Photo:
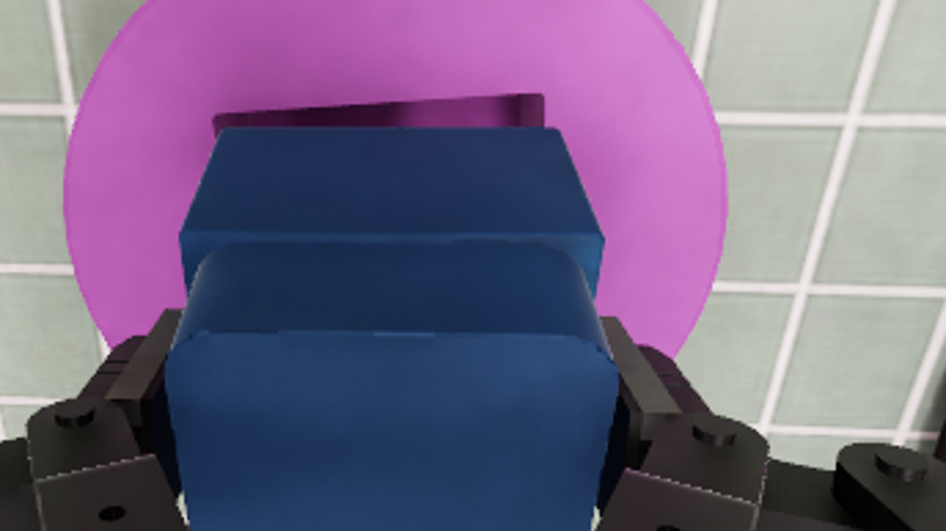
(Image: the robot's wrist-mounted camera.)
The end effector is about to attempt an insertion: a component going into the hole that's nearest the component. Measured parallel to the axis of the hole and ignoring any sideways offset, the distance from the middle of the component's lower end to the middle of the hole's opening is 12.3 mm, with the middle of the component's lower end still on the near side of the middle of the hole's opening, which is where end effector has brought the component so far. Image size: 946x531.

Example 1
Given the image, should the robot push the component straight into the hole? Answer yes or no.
No. Swing the component's tail end 4° to the near side, pivoting on its leading end. Turn it 4° counterclockwise, as seen from its tail end. Shift the component 2.3 mm to the far side. Then slide it straight in.
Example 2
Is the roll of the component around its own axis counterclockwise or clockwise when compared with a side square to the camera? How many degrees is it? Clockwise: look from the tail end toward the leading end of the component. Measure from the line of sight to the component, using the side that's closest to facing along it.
0°
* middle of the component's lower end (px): (386, 269)
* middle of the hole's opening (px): (384, 250)
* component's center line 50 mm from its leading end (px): (385, 448)
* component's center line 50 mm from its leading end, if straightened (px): (384, 432)
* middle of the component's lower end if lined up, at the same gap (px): (384, 278)
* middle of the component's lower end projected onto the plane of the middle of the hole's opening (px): (387, 240)
